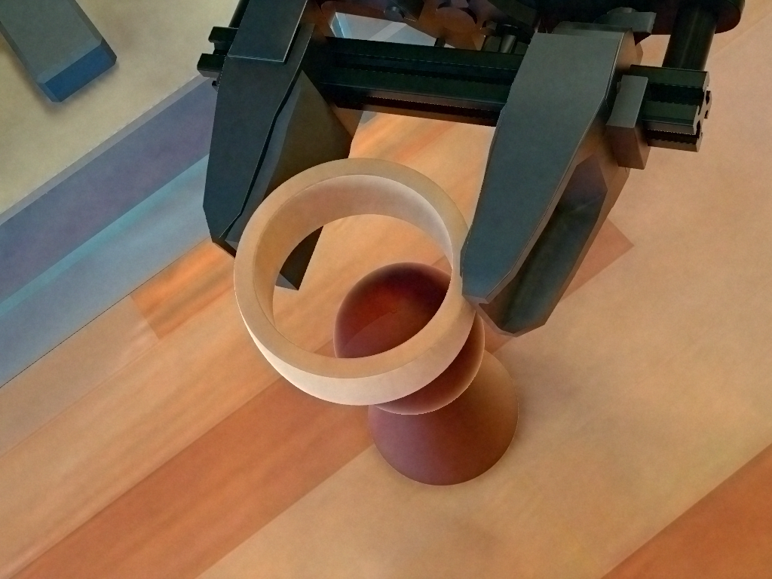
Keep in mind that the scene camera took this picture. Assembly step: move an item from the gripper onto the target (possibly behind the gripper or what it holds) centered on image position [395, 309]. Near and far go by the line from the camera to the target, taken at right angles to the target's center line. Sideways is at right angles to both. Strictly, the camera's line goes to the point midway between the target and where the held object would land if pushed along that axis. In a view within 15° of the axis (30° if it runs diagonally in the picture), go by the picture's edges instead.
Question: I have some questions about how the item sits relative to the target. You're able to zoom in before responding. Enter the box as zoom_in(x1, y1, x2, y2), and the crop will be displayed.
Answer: zoom_in(180, 50, 570, 440)
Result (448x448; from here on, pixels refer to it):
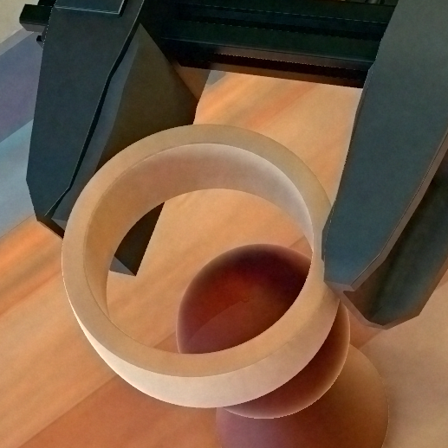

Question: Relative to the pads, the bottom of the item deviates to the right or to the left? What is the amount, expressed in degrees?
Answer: left, 13°

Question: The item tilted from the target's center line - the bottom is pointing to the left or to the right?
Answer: left
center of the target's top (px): (247, 298)
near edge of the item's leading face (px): (266, 395)
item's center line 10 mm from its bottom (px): (202, 258)
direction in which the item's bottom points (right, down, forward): [0.11, 0.39, 0.92]
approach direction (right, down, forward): [0.17, 0.37, 0.91]

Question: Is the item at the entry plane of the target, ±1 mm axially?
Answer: no
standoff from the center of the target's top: 10.2 mm
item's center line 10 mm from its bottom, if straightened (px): (198, 259)
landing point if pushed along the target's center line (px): (223, 306)
